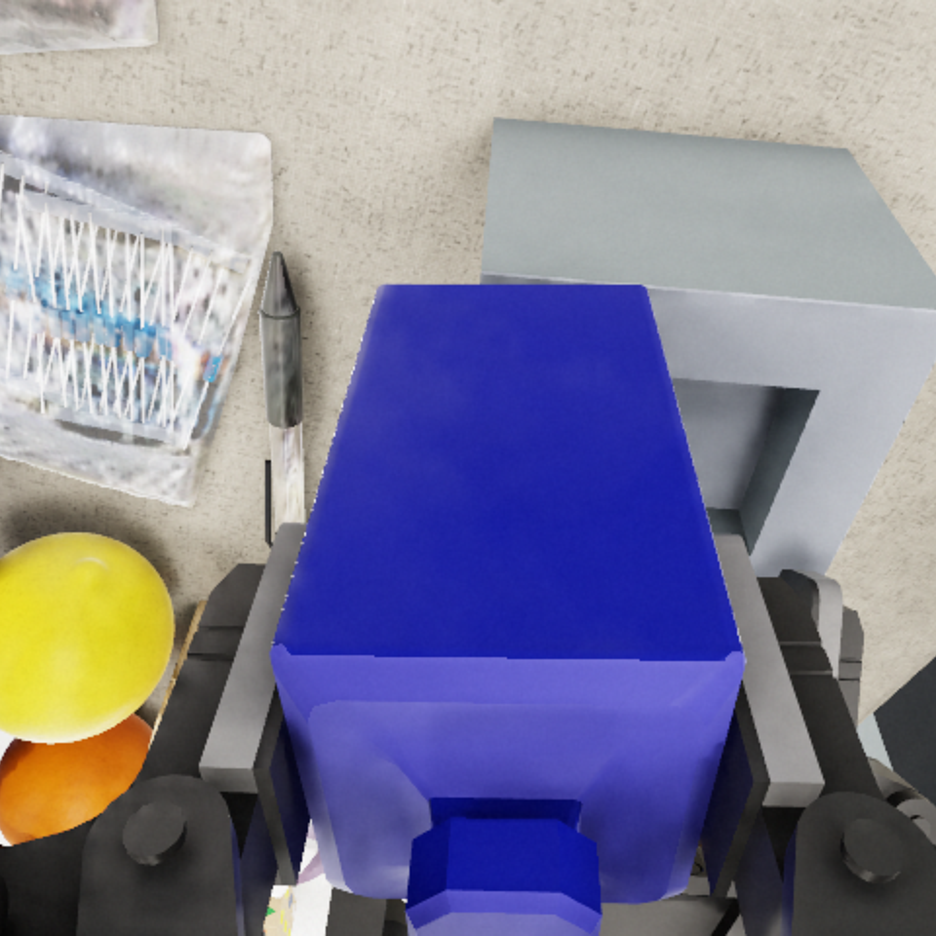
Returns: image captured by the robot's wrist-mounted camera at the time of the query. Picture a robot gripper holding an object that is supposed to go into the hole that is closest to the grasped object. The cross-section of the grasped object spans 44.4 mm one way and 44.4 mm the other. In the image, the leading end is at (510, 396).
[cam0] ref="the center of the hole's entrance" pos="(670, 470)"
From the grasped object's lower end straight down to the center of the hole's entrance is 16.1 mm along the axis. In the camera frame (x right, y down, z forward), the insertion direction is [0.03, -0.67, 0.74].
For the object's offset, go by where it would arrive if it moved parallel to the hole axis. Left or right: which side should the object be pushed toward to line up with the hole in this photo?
right

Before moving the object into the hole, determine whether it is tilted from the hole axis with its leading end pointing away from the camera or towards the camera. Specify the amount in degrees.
away, 4 deg

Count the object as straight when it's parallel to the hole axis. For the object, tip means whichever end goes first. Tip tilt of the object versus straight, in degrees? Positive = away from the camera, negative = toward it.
+4°

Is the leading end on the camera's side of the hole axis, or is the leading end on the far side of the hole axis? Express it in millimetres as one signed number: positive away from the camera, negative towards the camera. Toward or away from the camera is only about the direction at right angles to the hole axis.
-36.8
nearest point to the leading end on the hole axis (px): (680, 524)

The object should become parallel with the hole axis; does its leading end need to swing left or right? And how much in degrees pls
right, 1 deg
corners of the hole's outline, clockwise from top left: (572, 368), (821, 388), (751, 556), (542, 540)

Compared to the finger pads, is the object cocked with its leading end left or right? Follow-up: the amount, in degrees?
right, 1 deg

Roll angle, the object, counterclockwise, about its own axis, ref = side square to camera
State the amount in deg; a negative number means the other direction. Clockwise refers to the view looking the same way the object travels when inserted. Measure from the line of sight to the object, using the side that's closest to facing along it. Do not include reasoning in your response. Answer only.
0
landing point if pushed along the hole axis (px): (511, 345)
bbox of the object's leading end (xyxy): [375, 281, 648, 493]
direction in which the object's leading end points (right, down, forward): [0.03, -0.61, 0.79]

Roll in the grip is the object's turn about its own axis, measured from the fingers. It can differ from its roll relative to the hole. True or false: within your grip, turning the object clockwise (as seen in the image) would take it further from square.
False

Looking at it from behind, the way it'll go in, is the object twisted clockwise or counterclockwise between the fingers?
counterclockwise
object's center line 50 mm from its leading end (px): (508, 602)

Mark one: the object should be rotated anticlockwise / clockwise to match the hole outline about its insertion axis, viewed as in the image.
clockwise

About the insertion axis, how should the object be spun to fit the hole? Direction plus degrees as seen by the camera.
CW 5°
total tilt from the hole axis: 4 deg
